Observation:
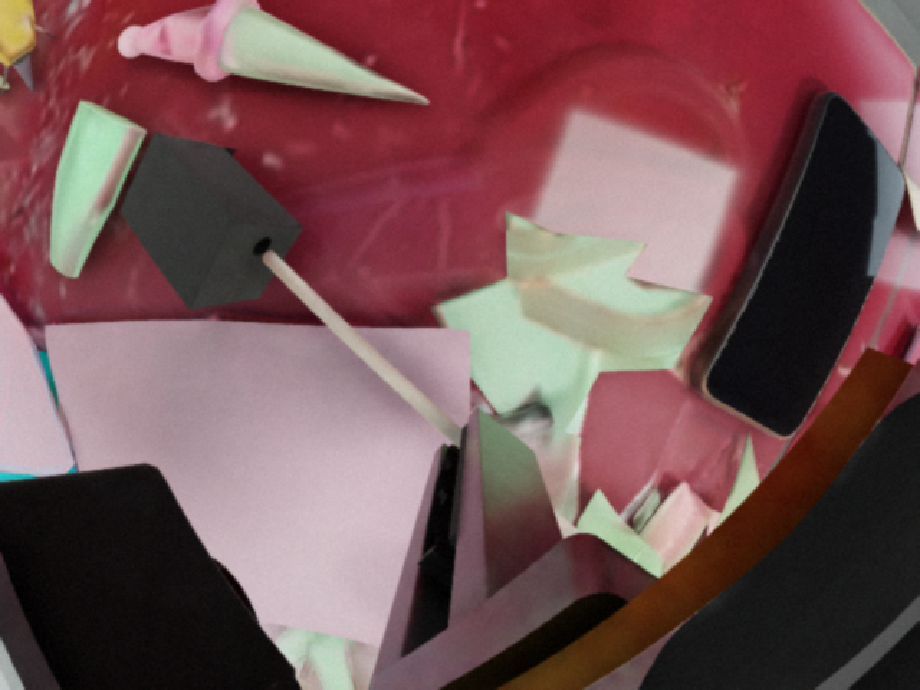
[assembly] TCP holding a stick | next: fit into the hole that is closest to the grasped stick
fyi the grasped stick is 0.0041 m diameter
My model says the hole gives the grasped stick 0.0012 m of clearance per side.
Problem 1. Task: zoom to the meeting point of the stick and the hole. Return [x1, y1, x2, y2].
[200, 180, 350, 330]
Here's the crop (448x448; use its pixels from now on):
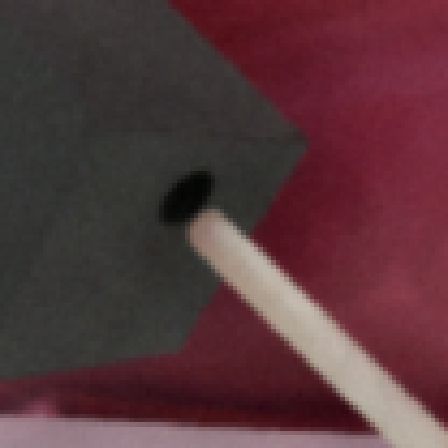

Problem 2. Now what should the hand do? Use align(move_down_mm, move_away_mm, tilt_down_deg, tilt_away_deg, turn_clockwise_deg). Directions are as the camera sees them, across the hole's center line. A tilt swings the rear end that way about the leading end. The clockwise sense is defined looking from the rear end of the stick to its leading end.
align(-0.7, -0.3, 1, 1, 0)

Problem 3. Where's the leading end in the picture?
[202, 224]

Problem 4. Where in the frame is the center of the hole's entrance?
[187, 198]

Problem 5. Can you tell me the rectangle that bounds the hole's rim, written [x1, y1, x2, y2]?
[160, 170, 214, 224]

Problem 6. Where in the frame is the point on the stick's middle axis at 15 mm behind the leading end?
[299, 321]

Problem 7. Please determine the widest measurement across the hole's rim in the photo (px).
68 px

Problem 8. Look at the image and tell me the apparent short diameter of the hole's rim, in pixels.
34 px

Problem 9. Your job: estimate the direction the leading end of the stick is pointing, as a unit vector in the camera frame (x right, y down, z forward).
[-0.74, -0.66, 0.08]

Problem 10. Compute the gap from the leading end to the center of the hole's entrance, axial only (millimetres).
3.2 mm

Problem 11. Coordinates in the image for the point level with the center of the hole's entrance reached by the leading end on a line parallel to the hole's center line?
[183, 204]

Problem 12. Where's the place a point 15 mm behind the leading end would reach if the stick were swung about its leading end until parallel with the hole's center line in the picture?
[297, 324]
